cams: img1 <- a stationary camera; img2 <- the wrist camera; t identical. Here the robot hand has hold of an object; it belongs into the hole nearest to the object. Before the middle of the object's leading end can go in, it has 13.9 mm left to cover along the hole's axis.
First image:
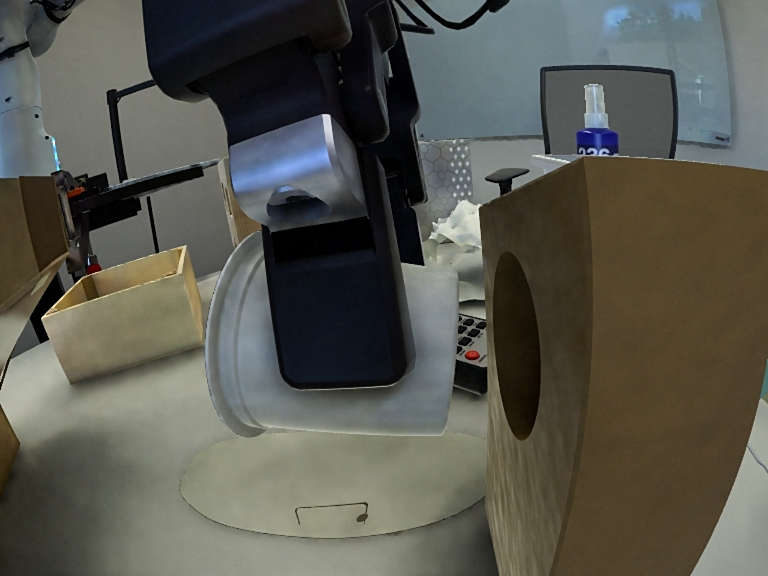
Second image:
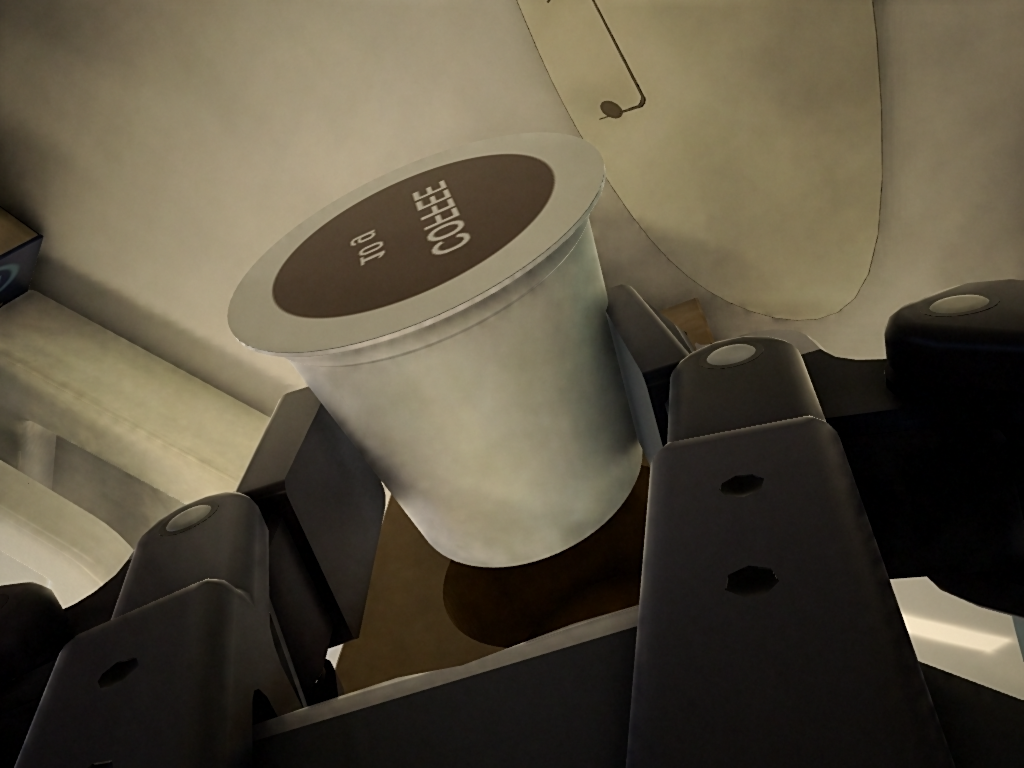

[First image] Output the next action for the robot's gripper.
Swing the object's rear end 9.0° down in the image, pivoting on its leading end. Then push it straight in.

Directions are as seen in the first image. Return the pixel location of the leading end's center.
(451, 353)

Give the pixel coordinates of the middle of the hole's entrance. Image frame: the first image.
(511, 346)

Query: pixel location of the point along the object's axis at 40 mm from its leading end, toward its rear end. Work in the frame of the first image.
(281, 336)

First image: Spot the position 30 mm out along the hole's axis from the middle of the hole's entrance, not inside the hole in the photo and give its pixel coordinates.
(379, 356)

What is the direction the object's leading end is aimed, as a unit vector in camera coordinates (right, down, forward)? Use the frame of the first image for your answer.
[0.99, 0.07, -0.14]

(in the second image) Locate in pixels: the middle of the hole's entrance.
(562, 544)

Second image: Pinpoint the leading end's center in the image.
(528, 476)

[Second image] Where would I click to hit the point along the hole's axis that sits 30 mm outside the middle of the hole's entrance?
(486, 393)

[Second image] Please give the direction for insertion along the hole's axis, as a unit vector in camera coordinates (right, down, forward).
[0.40, 0.82, 0.41]

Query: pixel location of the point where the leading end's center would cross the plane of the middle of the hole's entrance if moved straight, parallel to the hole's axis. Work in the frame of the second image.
(561, 543)

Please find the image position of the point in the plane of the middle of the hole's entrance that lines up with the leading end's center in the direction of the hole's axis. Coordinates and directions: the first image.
(511, 347)

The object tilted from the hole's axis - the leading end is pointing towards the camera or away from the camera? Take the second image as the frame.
away

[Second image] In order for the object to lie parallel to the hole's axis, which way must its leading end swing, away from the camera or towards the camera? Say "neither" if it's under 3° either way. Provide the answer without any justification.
towards
